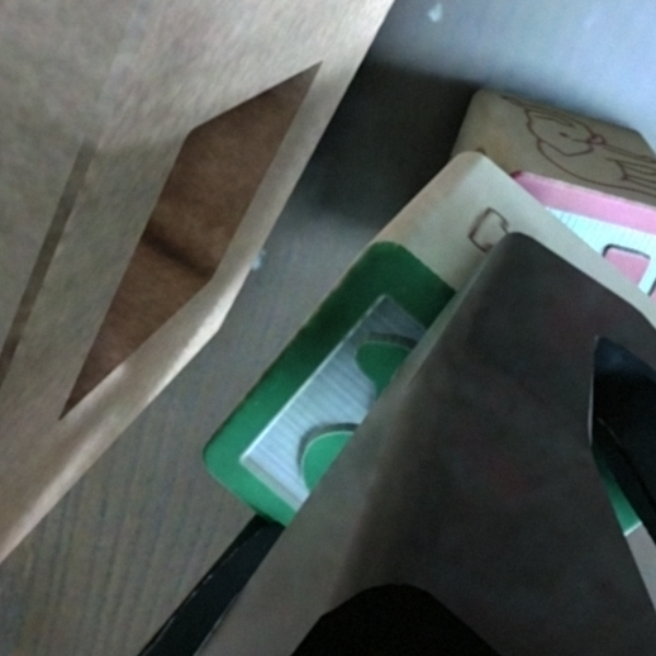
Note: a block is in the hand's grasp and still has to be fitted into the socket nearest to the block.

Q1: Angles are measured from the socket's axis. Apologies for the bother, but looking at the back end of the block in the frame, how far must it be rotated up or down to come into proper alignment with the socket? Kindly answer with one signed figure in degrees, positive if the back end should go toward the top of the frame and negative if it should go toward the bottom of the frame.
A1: +9°
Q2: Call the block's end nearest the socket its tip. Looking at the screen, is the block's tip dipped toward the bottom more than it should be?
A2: No
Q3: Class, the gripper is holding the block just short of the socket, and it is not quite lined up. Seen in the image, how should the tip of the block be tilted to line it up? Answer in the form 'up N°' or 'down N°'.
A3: down 9°
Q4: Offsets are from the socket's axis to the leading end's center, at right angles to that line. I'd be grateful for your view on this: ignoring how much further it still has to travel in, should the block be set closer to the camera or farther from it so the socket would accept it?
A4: closer
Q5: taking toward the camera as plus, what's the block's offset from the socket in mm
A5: -1.8 mm
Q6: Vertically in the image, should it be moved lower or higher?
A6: Lower
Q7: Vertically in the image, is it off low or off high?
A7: High
